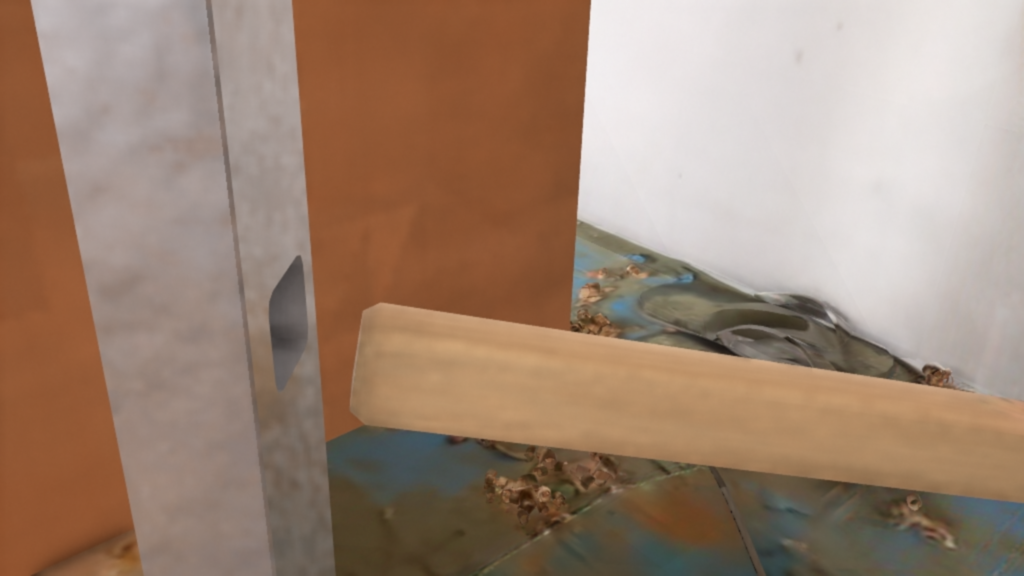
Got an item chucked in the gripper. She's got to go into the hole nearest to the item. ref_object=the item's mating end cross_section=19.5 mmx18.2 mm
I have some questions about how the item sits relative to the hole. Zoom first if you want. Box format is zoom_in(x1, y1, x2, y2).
zoom_in(190, 6, 760, 576)
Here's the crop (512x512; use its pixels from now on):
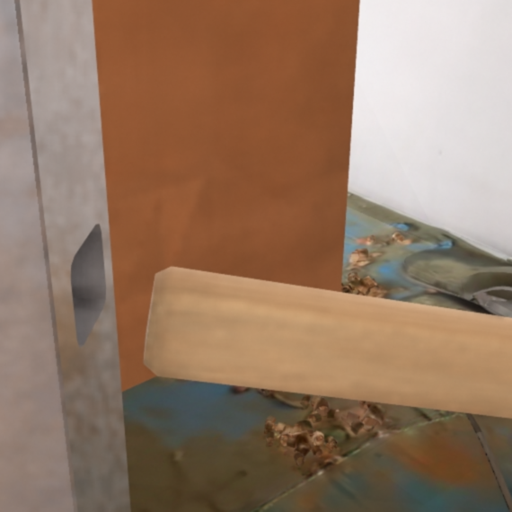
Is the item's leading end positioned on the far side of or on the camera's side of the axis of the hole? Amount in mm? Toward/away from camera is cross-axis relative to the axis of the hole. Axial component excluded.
9 mm to the far side
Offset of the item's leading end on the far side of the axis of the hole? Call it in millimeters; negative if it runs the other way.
9
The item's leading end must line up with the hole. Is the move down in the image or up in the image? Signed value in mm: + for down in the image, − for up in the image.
-6
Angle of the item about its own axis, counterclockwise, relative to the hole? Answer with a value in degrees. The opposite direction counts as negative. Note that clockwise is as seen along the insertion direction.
-7
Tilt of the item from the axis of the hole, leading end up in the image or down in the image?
up
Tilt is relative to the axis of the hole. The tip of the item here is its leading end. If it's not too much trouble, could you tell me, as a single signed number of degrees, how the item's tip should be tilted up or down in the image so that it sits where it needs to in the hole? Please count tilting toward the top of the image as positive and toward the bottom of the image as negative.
-5°
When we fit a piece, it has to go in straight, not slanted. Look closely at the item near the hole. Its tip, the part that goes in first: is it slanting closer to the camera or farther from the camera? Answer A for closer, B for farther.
A
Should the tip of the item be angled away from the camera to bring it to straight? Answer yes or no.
yes
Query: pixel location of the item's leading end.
[149, 317]
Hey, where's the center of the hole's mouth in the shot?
[89, 284]
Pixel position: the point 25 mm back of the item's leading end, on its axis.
[270, 333]
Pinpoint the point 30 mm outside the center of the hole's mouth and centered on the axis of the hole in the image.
[245, 292]
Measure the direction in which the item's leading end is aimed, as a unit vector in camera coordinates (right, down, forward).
[-0.97, -0.15, -0.18]
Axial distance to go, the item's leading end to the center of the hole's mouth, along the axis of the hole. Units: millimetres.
10 mm
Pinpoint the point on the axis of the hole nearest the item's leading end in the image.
[141, 286]
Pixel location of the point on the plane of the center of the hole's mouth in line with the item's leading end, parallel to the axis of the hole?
[100, 314]
